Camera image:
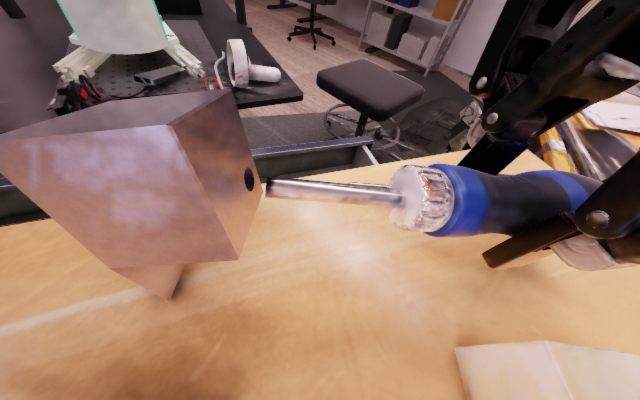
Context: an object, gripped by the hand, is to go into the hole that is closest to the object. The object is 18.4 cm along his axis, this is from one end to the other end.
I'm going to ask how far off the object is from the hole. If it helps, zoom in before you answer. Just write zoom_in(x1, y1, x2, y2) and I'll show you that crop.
zoom_in(230, 120, 350, 240)
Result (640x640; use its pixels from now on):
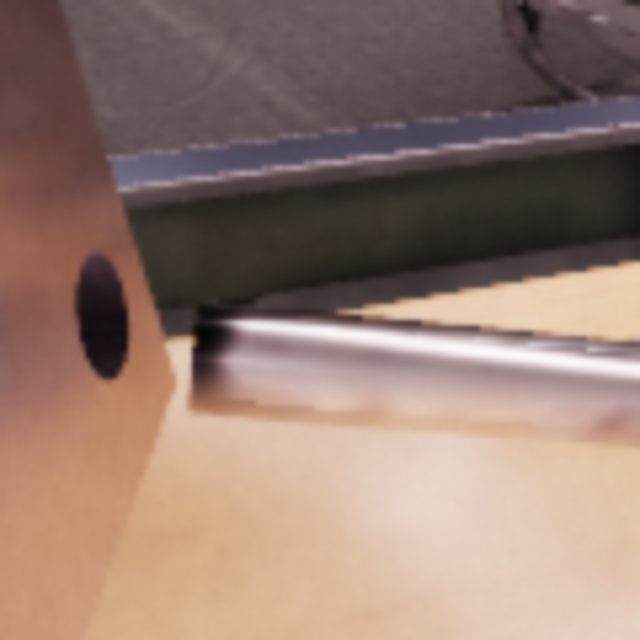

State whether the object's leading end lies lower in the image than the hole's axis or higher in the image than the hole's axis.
lower

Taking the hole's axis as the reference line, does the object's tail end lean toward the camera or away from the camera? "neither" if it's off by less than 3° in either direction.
away

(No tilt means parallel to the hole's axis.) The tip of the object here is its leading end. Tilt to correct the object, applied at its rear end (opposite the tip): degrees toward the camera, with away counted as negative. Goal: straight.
16°

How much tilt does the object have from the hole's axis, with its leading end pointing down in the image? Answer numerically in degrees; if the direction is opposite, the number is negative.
-10
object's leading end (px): [191, 357]
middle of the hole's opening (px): [104, 316]
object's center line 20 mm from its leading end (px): [474, 380]
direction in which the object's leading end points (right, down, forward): [-0.97, -0.07, -0.24]
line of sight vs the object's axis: 90°
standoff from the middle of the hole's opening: 5.6 mm
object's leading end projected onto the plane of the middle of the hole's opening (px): [111, 364]
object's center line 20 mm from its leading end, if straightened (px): [481, 334]
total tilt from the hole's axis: 19°
